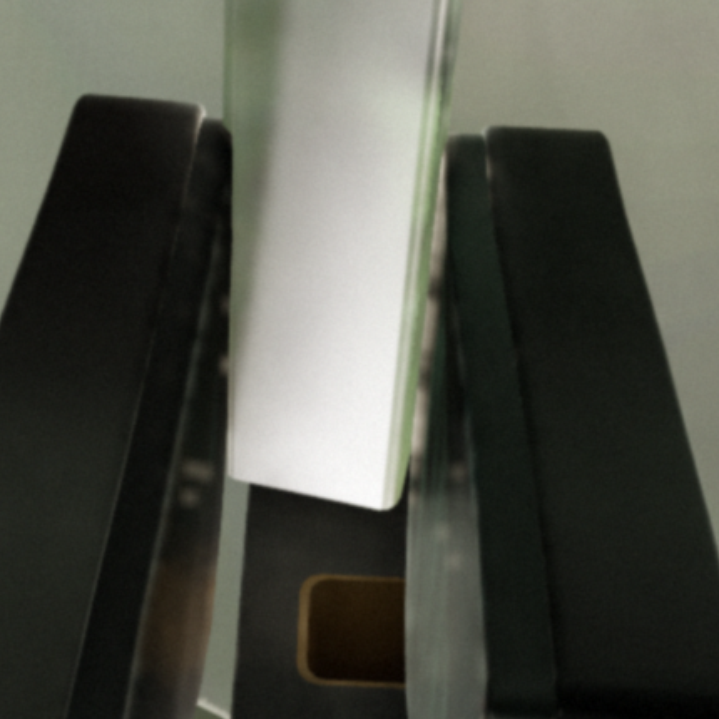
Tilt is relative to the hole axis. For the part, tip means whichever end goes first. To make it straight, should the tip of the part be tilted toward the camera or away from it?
The tip should be tilted 6° toward the camera.

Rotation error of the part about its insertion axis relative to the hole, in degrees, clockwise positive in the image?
+11

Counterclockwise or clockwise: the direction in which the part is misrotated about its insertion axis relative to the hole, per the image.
clockwise

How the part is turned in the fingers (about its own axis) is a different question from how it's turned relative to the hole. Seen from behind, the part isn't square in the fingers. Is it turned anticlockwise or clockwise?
clockwise

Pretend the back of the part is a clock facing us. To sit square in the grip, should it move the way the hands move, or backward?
It should move backward, 11°.

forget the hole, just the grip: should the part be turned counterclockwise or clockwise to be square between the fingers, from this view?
counterclockwise

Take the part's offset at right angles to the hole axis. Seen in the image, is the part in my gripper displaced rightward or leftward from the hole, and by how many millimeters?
Leftward, 5.4 mm

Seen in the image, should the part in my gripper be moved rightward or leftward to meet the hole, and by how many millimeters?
Rightward, 5.4 mm

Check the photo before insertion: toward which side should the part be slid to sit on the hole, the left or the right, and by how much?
The right, 5.4 mm
